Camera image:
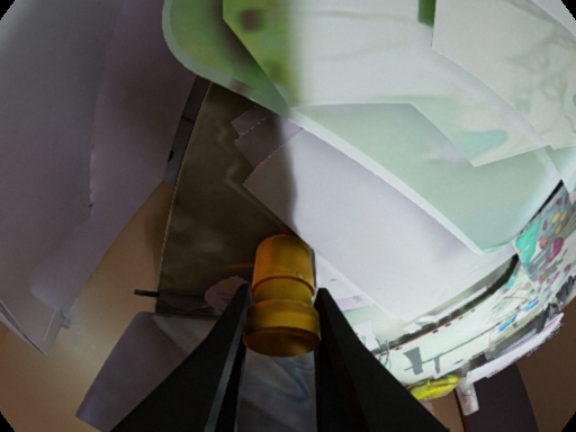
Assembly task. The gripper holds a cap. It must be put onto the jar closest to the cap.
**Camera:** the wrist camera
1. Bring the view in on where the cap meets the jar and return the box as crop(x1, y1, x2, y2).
crop(230, 270, 350, 390)
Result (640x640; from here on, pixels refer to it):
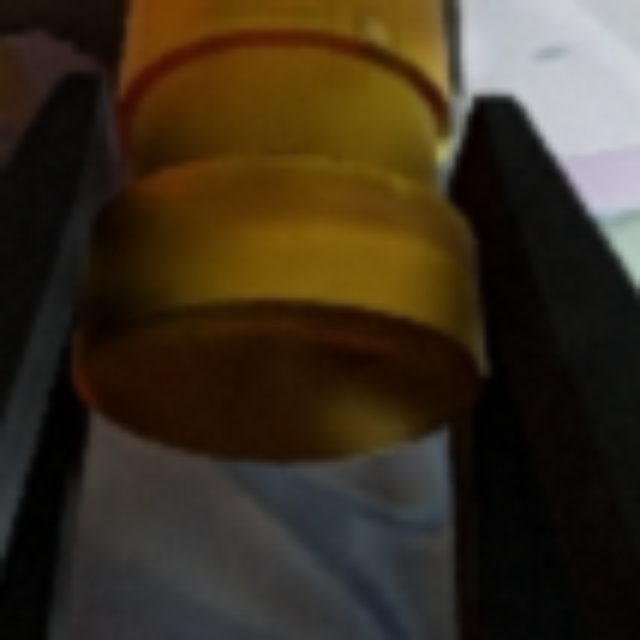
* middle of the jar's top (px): (282, 241)
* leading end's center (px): (280, 262)
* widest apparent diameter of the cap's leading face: 388 px
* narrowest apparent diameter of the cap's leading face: 191 px
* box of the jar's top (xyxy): [121, 152, 443, 313]
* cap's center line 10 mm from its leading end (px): (278, 382)
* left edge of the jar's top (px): (120, 235)
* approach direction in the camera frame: [0.00, -0.58, 0.81]
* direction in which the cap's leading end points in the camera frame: [0.00, -0.58, 0.82]
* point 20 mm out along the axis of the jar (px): (278, 483)
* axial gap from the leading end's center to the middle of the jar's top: 3.1 mm
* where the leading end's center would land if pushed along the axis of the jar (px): (281, 227)
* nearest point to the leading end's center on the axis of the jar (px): (281, 276)
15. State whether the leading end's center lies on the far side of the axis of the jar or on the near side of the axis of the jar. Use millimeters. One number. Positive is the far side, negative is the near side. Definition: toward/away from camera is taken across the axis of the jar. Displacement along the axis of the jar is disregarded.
-2.2
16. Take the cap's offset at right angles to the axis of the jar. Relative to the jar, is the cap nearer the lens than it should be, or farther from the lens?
Nearer
